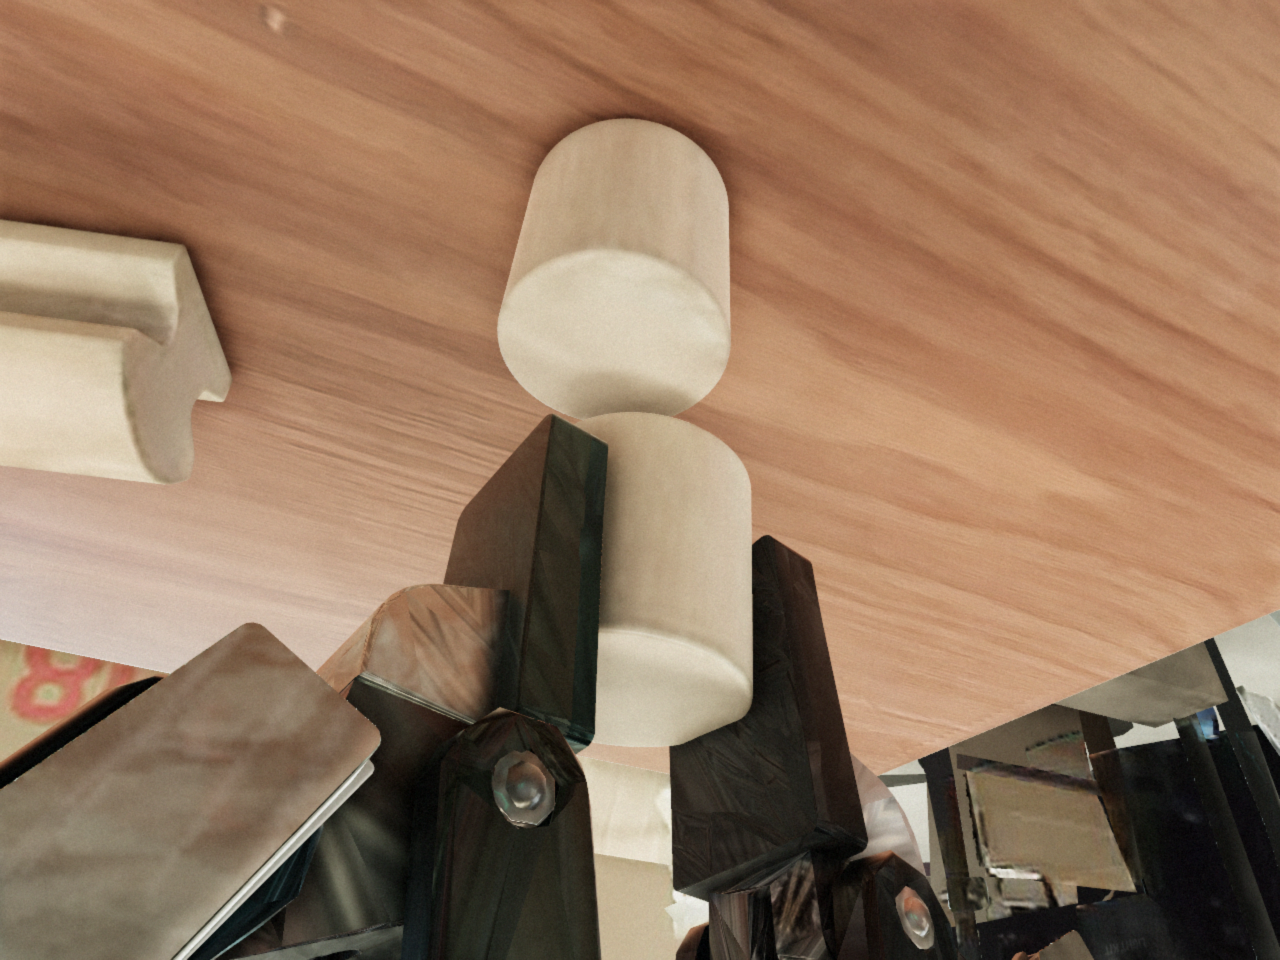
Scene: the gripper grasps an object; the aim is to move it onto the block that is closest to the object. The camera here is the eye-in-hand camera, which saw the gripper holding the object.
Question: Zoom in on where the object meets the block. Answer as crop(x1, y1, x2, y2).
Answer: crop(230, 150, 870, 790)
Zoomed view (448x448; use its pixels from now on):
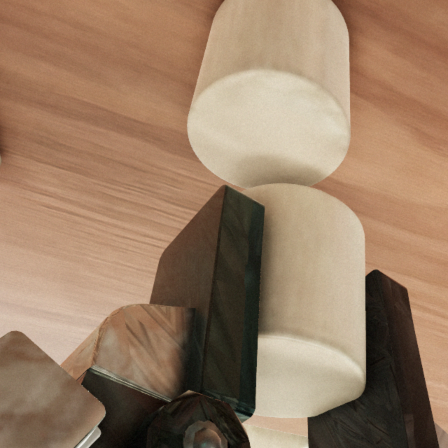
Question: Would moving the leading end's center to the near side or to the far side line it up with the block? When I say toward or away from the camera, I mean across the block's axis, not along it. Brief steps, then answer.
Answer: Leading end at [288, 235], block at [268, 140]
Gap along the axis ≈ 8.3 mm
Pushed straight on, it lands at [290, 202]
Its miss has a component of 60.3 px to the far side
Scale that way ≈ 3.69 px/mm
Offset = 60.3 / 3.69 = 16.3 mm
Answer: Near side
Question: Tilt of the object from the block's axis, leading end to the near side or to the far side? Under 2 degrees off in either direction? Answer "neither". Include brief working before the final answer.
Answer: Leading end at [288, 235]
30 mm back along its center line: [272, 382]
If it were straight, that would be at [279, 387]
The difference has a component of 3.9 px to the near side
At about 2.51 px/mm, that's 3.9 / 2.51 = 1.6 mm
Its tail end leans asin(1.6 / 30) = 3° that way, so its leading end points to the far side
Answer: Far side
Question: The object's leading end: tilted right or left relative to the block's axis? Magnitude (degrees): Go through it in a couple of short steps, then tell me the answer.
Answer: Leading end at [288, 235]
30 mm back along its center line: [272, 382]
If it were straight, that would be at [279, 387]
The difference has a component of 6.9 px left
At about 6.41 px/mm, that's 6.9 / 6.41 = 1.1 mm
Its tail end leans asin(1.1 / 30) = 2° that way, so its leading end points right
Answer: 2 degrees right
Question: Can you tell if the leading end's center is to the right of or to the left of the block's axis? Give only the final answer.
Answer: Right
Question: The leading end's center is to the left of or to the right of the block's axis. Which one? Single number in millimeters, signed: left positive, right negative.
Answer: -5.0
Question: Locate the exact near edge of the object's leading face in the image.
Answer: [294, 181]
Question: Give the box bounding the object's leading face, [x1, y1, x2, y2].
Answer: [213, 181, 364, 279]
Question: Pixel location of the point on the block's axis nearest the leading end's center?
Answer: [264, 174]
